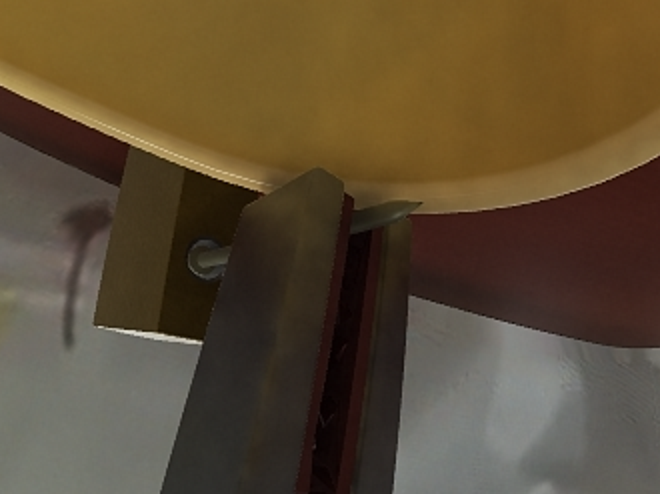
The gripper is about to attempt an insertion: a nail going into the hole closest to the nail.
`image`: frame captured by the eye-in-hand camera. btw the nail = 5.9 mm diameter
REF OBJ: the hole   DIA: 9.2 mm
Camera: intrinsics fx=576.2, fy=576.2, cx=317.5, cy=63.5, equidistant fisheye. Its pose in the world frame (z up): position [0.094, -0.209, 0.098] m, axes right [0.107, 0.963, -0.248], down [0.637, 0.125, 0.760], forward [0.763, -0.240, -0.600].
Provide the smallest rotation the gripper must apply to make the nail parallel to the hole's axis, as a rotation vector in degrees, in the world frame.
[1, 1, -1]
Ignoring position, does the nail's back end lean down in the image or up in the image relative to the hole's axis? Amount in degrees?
1.0 deg up
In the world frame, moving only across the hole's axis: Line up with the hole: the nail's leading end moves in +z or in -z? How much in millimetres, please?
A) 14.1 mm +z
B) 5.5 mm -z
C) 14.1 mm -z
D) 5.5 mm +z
B
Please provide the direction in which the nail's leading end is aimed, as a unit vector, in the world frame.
[0.72, -0.70, 0.01]
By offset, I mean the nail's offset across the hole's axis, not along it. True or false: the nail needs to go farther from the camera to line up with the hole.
True
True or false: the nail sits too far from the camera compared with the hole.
False
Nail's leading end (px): (200, 260)
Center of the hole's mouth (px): (206, 259)
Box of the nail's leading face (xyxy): [187, 246, 213, 275]
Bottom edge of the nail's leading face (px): (204, 275)
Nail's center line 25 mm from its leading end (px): (267, 245)
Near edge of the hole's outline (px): (188, 262)
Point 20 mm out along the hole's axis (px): (250, 250)
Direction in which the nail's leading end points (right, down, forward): [-0.60, 0.38, 0.71]
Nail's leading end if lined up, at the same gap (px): (241, 252)
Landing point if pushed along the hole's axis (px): (169, 266)
